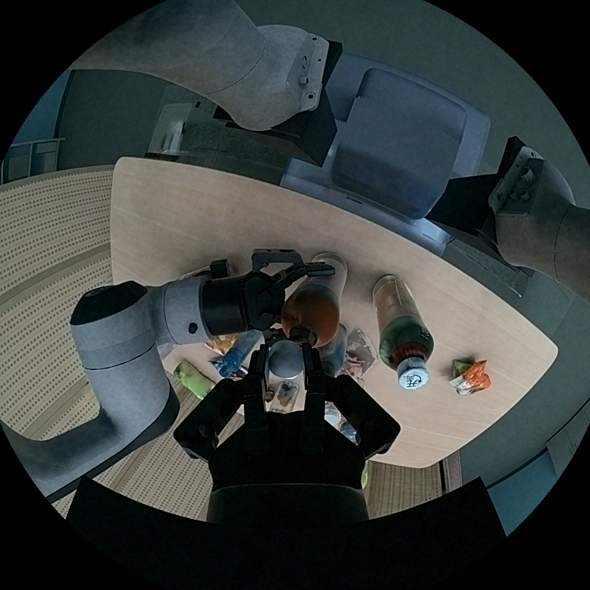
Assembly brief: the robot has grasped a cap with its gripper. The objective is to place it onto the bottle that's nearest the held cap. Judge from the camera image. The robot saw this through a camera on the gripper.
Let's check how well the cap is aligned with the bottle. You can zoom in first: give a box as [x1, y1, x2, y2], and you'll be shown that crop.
[260, 300, 360, 400]
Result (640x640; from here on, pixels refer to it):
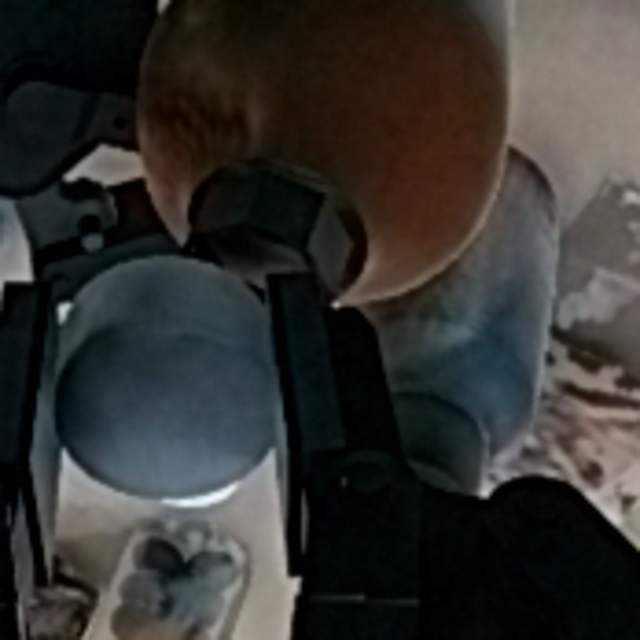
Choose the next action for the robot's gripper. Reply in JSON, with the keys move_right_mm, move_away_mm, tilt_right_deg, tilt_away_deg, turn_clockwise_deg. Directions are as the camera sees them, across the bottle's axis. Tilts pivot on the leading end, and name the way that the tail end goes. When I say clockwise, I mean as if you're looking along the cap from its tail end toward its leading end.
{"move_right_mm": 8.0, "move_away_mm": -4.2, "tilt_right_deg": -15, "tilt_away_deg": 8, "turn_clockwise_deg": 0}
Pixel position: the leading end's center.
[167, 341]
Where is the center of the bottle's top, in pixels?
[250, 291]
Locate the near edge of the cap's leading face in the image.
[198, 256]
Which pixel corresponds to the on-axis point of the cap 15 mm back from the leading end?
[167, 412]
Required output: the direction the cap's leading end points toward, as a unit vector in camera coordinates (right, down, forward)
[-0.04, -0.39, 0.92]
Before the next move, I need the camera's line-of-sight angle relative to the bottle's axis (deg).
40.2 deg
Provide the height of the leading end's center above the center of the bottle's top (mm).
12 mm
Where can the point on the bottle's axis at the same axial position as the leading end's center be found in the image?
[229, 343]
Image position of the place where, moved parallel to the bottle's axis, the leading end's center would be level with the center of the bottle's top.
[190, 290]
